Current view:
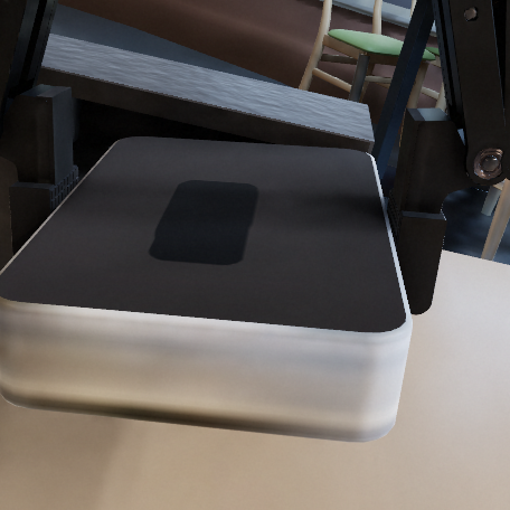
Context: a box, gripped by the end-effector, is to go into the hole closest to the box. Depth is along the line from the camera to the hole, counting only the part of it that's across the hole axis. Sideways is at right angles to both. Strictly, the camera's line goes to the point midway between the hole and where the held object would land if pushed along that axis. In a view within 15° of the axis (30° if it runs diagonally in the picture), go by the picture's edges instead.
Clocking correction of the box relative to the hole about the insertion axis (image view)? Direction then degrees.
CW 9 deg

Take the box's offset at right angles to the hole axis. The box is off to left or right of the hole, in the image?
Right

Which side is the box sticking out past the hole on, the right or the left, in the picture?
right

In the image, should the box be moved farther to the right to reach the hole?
No

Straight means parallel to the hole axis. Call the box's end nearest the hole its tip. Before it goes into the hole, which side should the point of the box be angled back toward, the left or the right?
It should be angled back toward the right.
